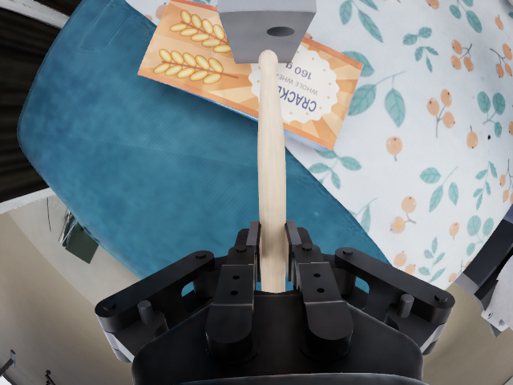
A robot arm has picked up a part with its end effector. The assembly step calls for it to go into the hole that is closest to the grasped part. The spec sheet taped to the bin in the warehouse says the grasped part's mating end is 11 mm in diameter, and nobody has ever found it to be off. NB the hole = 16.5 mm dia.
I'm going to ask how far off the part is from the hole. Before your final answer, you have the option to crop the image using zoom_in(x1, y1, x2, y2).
zoom_in(210, 10, 310, 110)
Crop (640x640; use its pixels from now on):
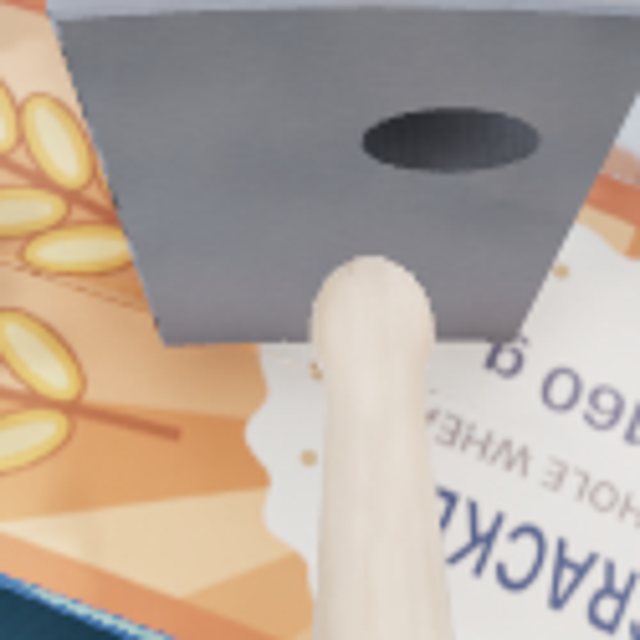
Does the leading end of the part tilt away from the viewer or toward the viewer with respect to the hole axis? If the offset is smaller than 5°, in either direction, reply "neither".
neither
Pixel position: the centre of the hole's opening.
x=451, y=141
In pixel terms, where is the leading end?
x=368, y=259
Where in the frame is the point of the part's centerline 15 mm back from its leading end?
x=375, y=411
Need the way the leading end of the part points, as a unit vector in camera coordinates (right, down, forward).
[-0.03, -0.98, -0.20]
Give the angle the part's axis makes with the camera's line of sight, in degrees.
70
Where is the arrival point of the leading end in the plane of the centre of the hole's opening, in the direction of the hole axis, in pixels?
x=365, y=142
